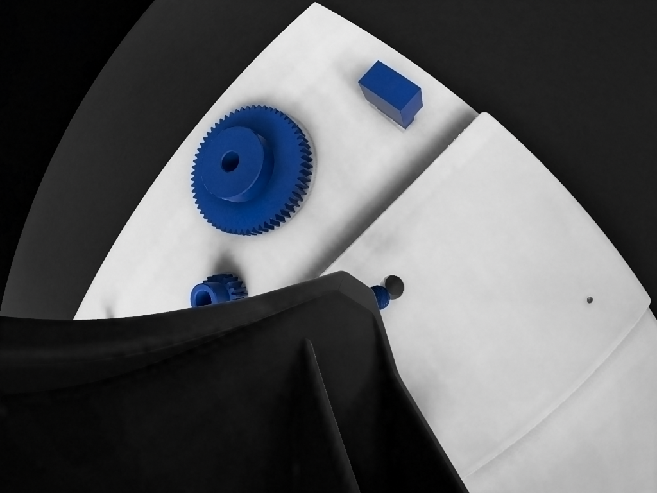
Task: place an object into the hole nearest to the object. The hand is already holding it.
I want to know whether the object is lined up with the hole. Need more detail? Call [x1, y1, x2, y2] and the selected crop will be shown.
[350, 240, 450, 340]
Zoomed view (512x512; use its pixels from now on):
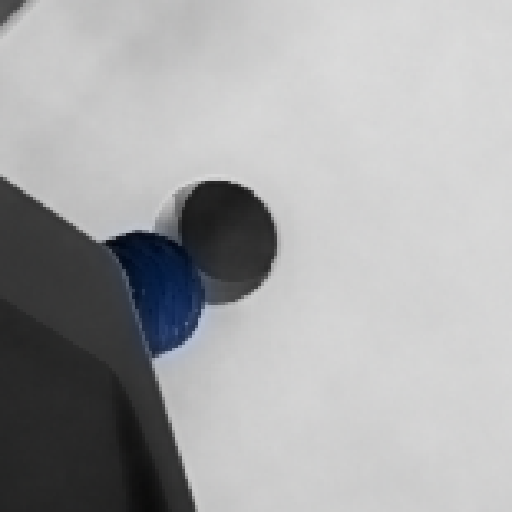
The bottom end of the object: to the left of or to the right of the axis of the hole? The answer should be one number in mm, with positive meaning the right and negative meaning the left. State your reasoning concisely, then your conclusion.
Leading end at [145, 292], hole at [214, 241]
Gap along the axis ≈ 15.0 mm
Pushed straight in, it lands at [177, 269]
Its miss has a component of 36.5 px to the left
Scale that way ≈ 13.64 px/mm
Offset = 36.5 / 13.64 = 2.7 mm
So: -2.7
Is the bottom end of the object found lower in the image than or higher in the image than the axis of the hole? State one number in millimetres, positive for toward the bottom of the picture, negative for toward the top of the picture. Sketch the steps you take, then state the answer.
Leading end at [145, 292], hole at [214, 241]
Gap along the axis ≈ 15.0 mm
Pushed straight in, it lands at [177, 269]
Its miss has a component of 28.7 px toward the bottom of the picture
Scale that way ≈ 13.64 px/mm
Offset = 28.7 / 13.64 = 2.1 mm
So: 2.1
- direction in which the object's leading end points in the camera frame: [0.51, -0.02, 0.86]
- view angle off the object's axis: 24 deg
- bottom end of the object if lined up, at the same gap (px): [187, 260]
